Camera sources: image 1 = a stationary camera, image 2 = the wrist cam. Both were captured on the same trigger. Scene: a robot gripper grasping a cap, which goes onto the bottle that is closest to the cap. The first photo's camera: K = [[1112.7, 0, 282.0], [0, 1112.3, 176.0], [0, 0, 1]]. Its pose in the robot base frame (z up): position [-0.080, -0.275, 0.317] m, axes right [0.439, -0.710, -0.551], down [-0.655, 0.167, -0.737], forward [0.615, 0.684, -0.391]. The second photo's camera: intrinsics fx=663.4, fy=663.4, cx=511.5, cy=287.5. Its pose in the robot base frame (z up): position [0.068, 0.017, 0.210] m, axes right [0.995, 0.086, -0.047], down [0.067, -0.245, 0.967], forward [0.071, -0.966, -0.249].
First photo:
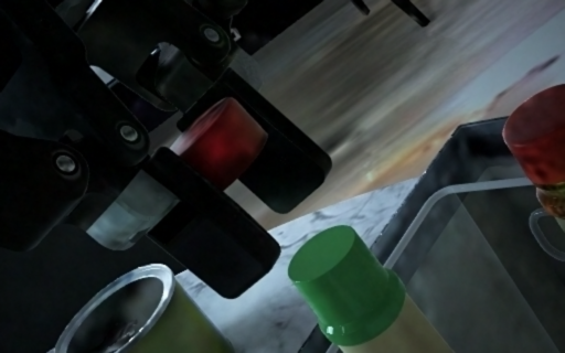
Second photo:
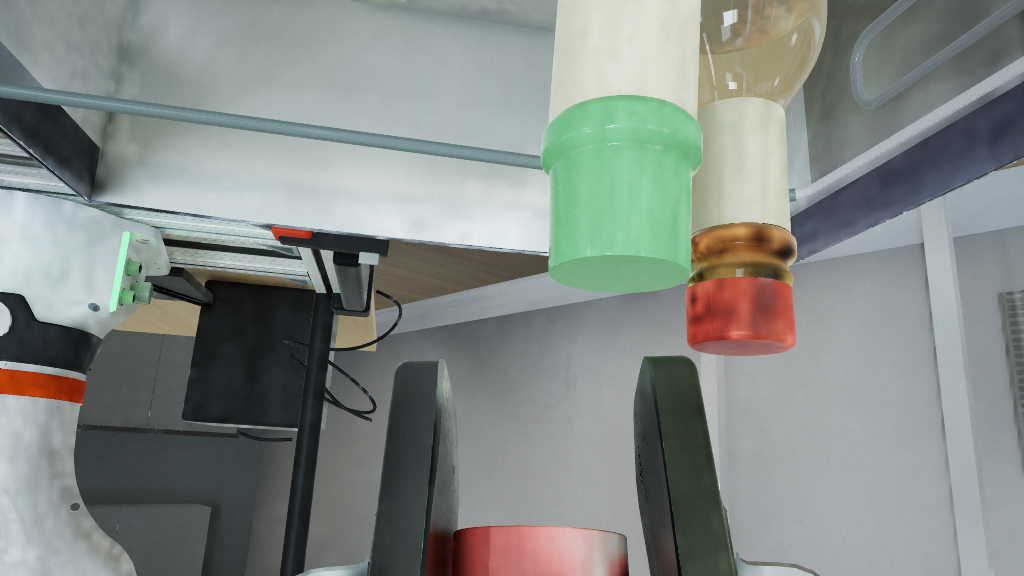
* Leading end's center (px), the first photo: [231, 169]
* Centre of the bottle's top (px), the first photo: [320, 252]
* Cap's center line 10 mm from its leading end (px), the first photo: [202, 140]
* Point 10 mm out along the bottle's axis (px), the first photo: [300, 225]
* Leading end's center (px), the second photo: [539, 535]
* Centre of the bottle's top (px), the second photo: [618, 276]
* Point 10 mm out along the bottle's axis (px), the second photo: [617, 341]
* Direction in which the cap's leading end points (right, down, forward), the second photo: [0.03, -0.90, 0.43]
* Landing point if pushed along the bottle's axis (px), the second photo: [548, 278]
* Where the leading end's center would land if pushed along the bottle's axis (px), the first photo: [315, 278]
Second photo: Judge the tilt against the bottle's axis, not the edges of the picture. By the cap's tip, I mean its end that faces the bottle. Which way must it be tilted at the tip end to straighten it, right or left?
right
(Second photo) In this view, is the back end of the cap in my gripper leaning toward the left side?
No
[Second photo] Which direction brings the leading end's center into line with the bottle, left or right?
Right
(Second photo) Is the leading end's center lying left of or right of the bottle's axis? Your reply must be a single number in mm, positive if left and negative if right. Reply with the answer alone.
+10.6
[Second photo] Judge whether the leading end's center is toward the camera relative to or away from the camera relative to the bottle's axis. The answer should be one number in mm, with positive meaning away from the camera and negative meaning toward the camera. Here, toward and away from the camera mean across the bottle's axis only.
+2.0
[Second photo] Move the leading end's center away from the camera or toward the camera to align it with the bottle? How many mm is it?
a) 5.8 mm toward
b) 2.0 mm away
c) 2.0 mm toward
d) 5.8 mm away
c
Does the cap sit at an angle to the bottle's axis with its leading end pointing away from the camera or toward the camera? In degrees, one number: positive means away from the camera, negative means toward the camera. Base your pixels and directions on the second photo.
+11
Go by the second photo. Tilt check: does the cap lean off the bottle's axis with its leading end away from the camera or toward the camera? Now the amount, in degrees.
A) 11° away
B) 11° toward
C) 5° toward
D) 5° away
A
